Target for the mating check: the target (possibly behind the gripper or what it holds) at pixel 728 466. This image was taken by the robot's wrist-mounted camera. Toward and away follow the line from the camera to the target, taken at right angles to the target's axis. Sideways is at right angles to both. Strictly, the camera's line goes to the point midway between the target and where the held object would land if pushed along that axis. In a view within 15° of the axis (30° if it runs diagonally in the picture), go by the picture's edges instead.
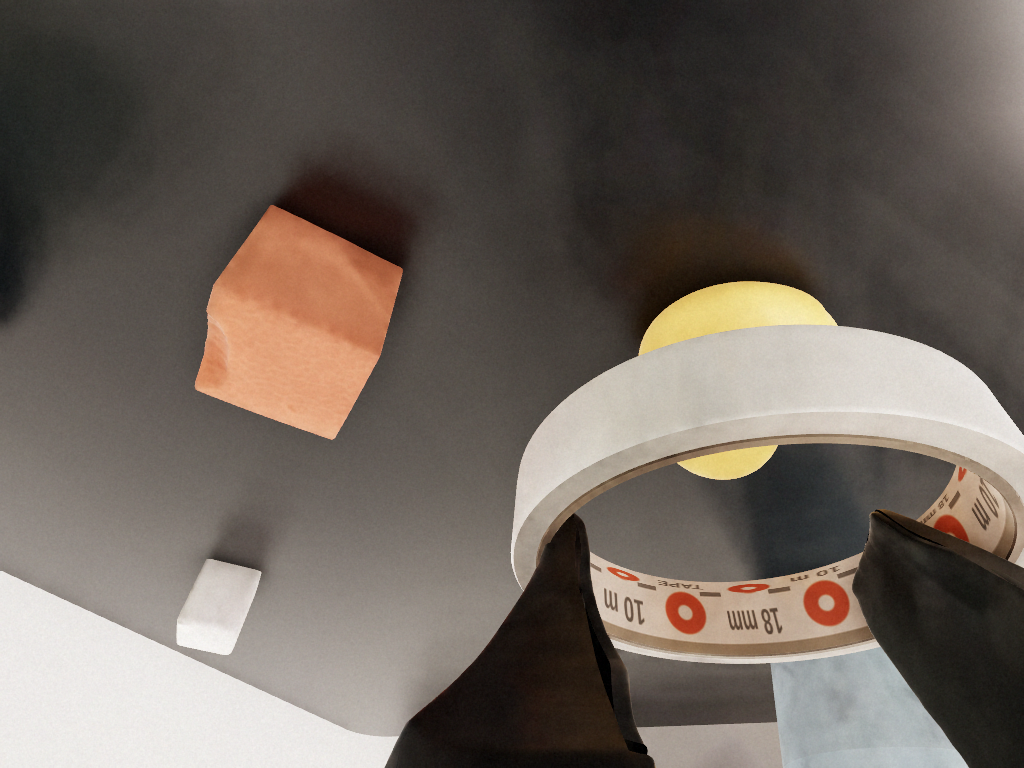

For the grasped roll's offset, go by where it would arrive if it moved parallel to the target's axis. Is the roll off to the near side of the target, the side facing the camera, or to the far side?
near
